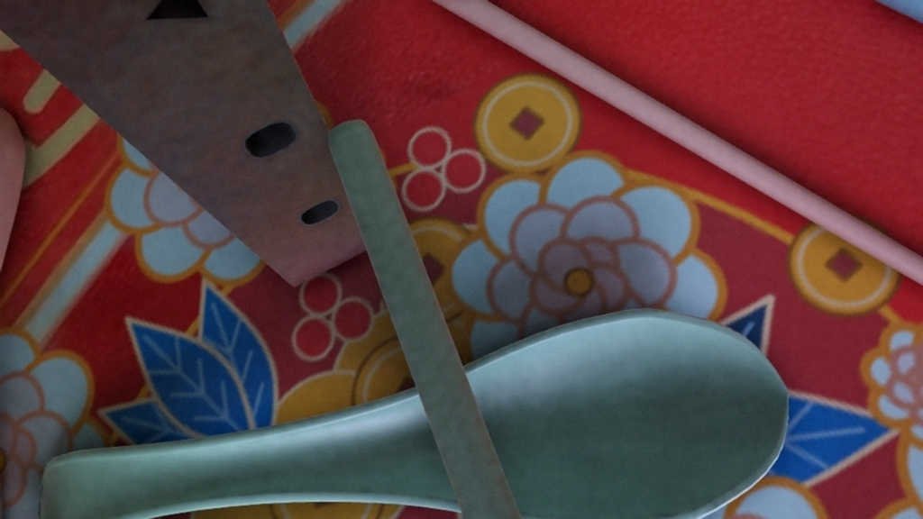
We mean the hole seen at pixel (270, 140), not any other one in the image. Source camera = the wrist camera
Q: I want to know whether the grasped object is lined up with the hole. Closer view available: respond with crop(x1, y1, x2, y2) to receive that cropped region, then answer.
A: crop(210, 0, 500, 290)
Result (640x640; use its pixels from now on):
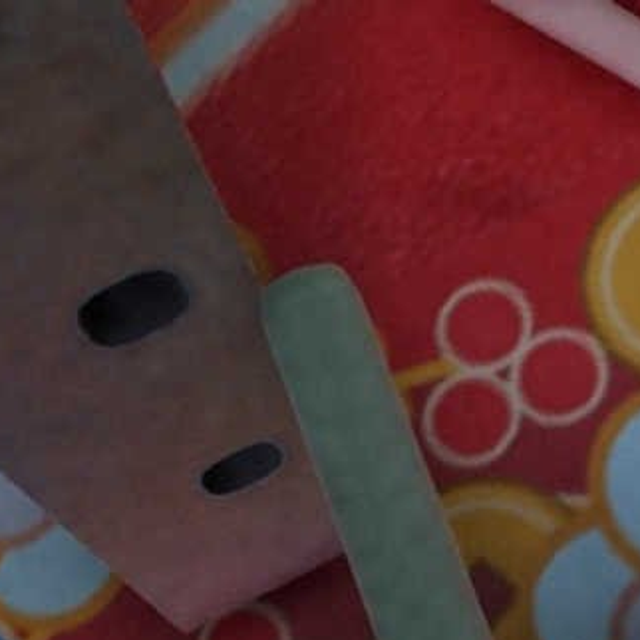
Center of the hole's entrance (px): (134, 309)
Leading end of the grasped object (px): (300, 278)
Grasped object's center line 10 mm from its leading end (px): (355, 425)
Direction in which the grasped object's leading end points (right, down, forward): [-0.36, -0.90, 0.24]

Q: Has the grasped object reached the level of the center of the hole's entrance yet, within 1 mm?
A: No
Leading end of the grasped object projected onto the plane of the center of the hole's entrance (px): (273, 228)
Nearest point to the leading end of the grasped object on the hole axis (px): (159, 360)

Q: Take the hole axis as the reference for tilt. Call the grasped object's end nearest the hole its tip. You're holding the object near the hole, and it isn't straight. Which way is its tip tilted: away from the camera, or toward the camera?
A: toward

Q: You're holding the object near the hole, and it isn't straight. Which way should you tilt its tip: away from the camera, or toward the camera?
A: away

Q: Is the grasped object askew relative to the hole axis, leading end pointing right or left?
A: Right

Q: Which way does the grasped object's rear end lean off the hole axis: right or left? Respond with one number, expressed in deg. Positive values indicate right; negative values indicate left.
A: -7

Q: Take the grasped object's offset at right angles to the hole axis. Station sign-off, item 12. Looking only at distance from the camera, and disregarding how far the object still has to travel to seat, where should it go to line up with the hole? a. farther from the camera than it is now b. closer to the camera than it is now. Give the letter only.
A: a
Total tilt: 7°
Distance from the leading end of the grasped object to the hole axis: 9.8 mm
